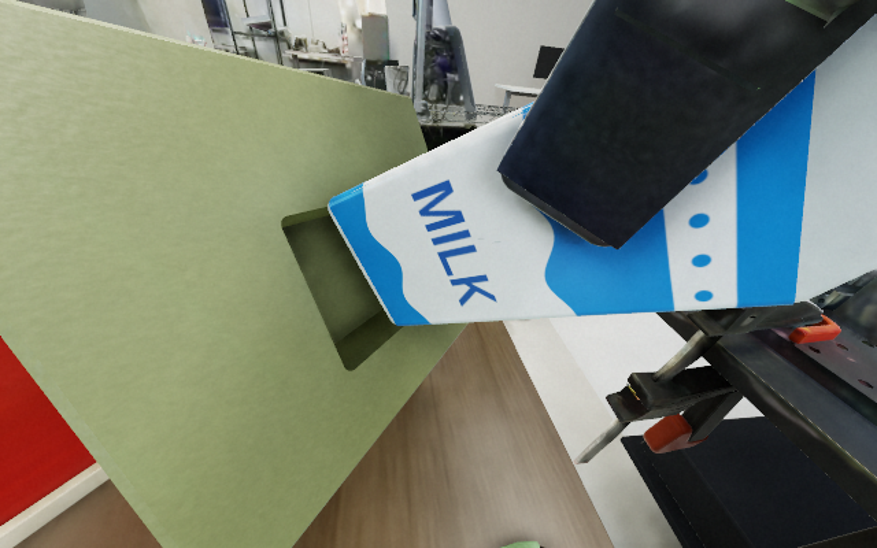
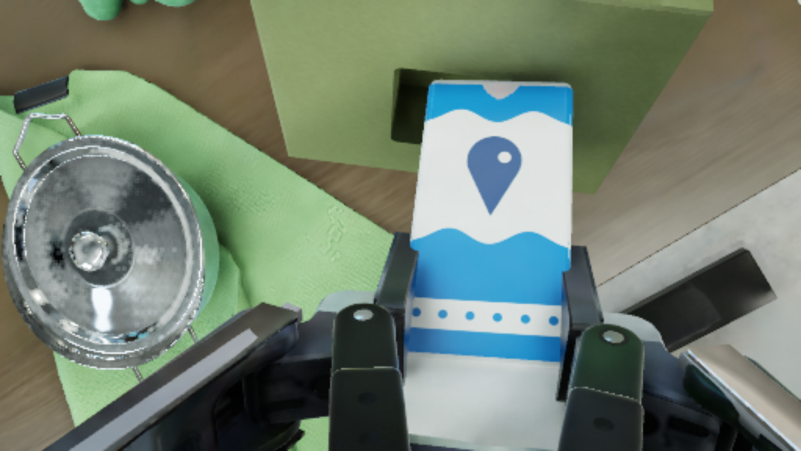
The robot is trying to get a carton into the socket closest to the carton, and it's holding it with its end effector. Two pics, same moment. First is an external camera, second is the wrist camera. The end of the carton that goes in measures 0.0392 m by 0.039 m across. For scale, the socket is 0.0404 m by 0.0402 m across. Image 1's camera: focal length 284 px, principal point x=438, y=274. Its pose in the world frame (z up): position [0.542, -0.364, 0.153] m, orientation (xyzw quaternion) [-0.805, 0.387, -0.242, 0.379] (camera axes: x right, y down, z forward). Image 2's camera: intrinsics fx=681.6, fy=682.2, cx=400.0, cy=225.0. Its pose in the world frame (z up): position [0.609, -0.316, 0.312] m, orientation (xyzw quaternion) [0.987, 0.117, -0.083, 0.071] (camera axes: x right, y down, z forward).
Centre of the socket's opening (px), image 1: x=372, y=270
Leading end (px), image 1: x=395, y=241
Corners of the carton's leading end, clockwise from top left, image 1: x=319, y=204, x=399, y=167, x=442, y=263, x=390, y=327
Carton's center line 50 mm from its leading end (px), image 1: x=567, y=194
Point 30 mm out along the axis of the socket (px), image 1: x=463, y=250
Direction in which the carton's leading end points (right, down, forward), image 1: [-0.83, 0.14, 0.54]
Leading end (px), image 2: x=499, y=115
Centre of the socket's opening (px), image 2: x=457, y=115
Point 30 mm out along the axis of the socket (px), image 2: x=447, y=203
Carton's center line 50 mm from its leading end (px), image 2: x=488, y=274
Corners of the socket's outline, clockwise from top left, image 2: x=392, y=66, x=537, y=83, x=511, y=156, x=390, y=141
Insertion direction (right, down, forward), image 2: [0.12, -0.91, 0.40]
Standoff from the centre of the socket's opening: 1.7 mm
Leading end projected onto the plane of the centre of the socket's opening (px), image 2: x=499, y=110
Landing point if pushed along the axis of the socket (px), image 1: x=391, y=242

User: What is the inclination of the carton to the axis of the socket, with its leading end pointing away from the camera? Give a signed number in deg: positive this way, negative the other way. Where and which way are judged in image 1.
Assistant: -1

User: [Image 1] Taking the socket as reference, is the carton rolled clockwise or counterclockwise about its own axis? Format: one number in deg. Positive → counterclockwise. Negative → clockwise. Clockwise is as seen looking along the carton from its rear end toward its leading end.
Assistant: 10

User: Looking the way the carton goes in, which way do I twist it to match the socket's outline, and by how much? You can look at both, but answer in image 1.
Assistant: Clockwise, 10°

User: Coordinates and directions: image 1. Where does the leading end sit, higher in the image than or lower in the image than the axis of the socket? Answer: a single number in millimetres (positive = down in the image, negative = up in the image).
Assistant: -6.8

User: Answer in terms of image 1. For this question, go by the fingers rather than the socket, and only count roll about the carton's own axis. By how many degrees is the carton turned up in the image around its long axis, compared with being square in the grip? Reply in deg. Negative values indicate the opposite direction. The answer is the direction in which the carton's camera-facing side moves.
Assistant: -4

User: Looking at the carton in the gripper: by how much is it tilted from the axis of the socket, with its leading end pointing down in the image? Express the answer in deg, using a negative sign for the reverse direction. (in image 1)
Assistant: 0

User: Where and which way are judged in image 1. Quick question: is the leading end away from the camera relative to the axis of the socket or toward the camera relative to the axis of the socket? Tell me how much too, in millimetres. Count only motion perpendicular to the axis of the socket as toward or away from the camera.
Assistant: Away, 11.1 mm

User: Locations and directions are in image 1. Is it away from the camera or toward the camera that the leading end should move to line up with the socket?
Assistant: Toward
